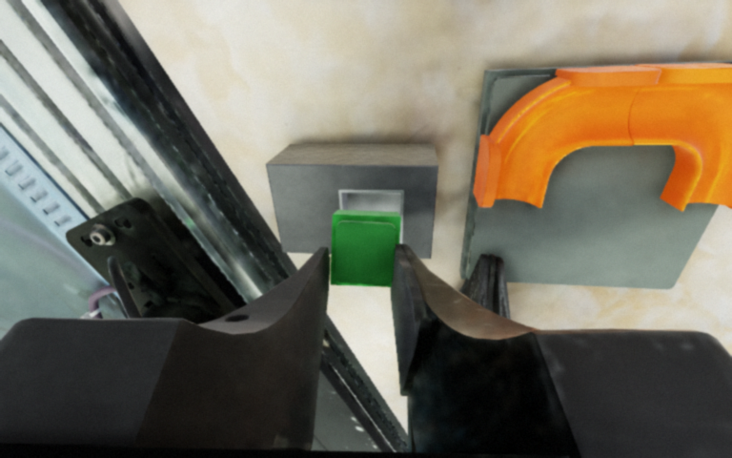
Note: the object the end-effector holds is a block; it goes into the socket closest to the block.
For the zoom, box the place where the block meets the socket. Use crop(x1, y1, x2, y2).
crop(280, 170, 440, 330)
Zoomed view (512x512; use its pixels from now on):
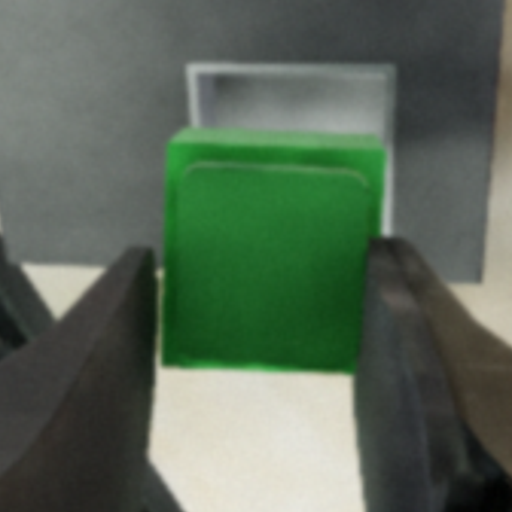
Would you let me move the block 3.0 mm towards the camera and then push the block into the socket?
No. Tilt the block's rear end 2° left and 21° away from the camera, pivoting on its leading end. Twist it 3° counterclockwise, as seen from its rear end. Then make that move, and guide it straight in.
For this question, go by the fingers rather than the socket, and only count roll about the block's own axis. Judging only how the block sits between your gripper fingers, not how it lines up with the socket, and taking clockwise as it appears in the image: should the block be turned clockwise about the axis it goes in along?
No
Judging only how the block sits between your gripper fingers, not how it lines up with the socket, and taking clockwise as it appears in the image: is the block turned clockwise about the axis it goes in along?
Yes
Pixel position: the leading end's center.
(275, 231)
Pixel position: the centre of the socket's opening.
(292, 162)
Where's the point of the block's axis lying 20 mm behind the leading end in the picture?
(273, 261)
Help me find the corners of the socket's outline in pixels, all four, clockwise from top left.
(195, 69), (386, 73), (382, 248), (208, 241)
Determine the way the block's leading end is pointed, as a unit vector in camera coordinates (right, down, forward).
[0.01, -0.16, 0.99]
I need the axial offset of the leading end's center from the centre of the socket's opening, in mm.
17.3 mm
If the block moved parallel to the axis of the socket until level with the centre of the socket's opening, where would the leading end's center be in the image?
(288, 177)
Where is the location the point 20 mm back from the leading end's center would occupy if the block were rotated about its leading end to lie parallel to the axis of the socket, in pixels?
(256, 308)
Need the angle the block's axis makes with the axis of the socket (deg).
21°
